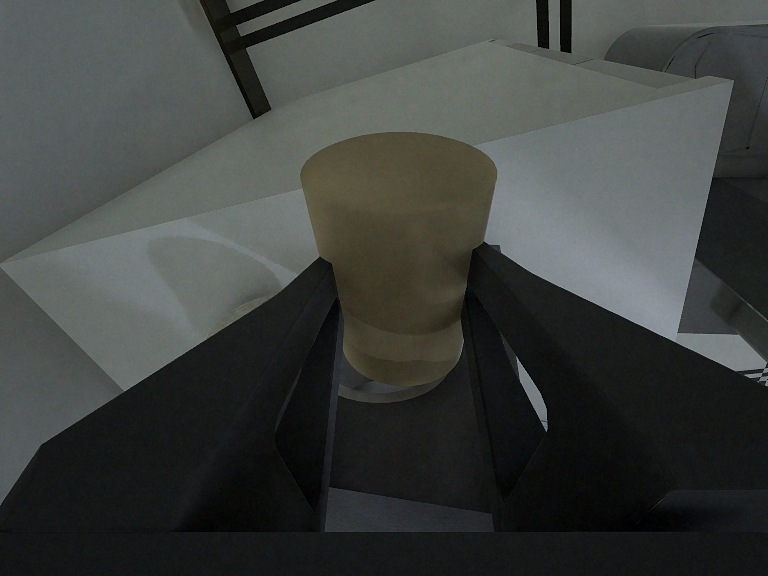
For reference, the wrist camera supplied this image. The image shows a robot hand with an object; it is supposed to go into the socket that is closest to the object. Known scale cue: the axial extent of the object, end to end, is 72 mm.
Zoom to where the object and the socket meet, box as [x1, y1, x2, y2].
[200, 80, 620, 500]
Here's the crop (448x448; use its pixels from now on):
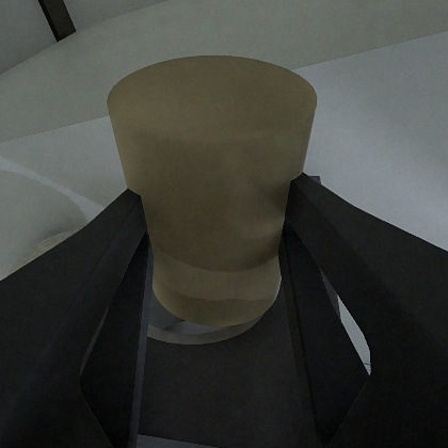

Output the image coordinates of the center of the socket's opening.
(191, 294)

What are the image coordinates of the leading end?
(215, 282)

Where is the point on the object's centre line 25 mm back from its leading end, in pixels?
(214, 235)

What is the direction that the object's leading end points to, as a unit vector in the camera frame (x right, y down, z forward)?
[0.04, 0.67, 0.75]

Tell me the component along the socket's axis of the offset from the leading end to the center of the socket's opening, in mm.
9.9

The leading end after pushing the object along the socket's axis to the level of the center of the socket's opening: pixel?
(215, 302)

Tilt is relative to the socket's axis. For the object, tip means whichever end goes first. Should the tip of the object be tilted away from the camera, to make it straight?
No

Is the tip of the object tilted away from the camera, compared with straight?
Yes

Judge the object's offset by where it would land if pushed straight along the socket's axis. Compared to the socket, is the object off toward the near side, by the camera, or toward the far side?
Toward the near side, 4.7 mm.

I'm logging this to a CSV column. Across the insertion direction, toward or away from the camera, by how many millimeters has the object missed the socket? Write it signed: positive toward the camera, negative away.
4.7

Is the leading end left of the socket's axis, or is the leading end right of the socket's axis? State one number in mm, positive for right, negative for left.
8.5

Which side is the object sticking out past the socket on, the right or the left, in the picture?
right

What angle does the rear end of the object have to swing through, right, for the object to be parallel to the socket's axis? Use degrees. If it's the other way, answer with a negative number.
0
